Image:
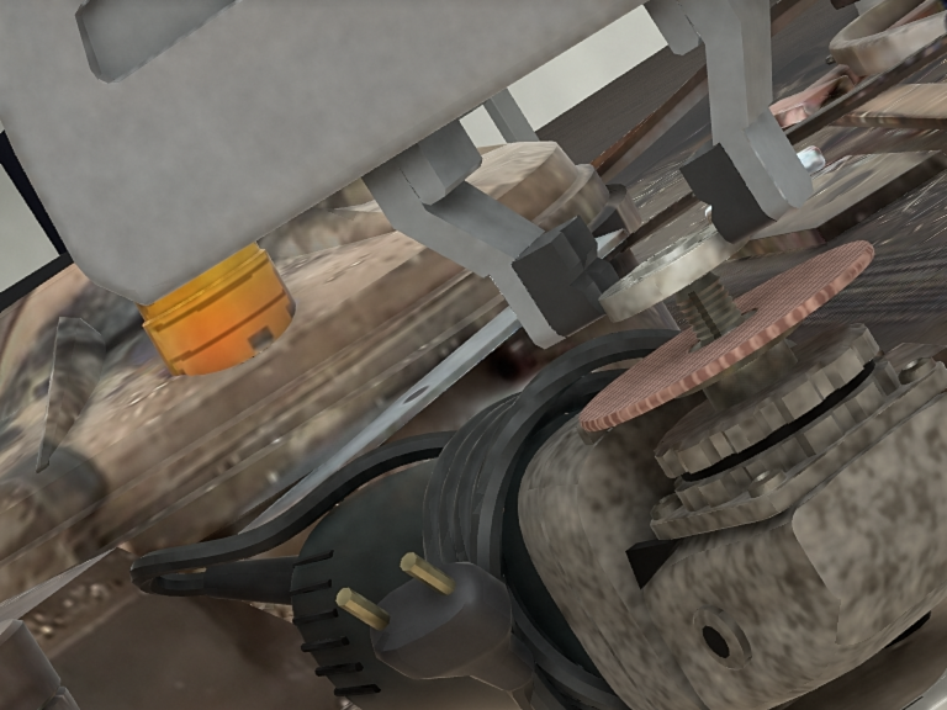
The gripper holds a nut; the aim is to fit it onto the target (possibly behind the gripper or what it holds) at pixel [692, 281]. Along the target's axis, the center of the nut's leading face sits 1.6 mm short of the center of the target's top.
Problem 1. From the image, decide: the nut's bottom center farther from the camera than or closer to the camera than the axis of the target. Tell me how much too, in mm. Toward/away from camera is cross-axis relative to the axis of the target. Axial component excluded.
closer, 2.9 mm
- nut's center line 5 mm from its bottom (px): (666, 257)
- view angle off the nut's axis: 84°
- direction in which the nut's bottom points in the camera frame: [0.53, 0.85, 0.08]
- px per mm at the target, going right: 5.4
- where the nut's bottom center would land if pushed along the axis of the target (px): (685, 287)
